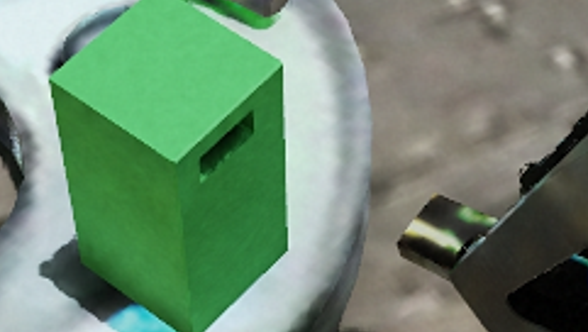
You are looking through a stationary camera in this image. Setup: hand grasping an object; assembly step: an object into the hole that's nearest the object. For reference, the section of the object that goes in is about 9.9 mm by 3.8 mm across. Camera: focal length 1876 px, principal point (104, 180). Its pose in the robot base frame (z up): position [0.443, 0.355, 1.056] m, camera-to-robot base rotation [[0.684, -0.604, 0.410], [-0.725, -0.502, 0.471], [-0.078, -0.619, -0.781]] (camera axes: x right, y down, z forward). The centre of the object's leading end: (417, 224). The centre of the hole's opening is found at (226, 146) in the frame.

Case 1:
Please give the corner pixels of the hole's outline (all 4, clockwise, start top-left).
(198, 159), (253, 108), (254, 133), (200, 183)
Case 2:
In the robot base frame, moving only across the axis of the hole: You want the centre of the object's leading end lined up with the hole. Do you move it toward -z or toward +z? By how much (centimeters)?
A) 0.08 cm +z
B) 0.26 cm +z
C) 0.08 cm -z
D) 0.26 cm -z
D
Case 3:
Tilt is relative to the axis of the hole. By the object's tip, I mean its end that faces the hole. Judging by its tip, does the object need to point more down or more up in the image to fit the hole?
up
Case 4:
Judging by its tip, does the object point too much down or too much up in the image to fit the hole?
down
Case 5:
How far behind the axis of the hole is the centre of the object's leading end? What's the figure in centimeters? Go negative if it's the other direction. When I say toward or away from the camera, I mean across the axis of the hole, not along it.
0.03
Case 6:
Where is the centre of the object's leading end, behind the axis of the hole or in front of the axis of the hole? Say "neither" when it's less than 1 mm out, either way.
neither
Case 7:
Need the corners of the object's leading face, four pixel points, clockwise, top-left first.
(434, 191), (439, 207), (400, 257), (394, 241)
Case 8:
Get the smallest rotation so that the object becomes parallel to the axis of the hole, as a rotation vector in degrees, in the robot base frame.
[10, 0, -2]
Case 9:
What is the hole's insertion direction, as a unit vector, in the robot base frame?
[0.00, 1.00, 0.00]
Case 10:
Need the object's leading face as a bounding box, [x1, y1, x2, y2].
[394, 191, 439, 257]
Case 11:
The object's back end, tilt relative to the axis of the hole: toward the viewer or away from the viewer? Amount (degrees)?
7.4° toward
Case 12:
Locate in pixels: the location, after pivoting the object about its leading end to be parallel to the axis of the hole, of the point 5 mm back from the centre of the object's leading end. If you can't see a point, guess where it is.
(446, 243)
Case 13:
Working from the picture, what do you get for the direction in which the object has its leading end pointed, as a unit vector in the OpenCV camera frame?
[-0.72, -0.37, 0.58]
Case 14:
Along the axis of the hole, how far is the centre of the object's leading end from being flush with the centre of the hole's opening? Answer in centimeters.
3.06 cm
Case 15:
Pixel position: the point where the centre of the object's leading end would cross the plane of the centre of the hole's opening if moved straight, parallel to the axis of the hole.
(247, 115)
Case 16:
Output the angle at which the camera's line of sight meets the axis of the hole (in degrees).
64.4
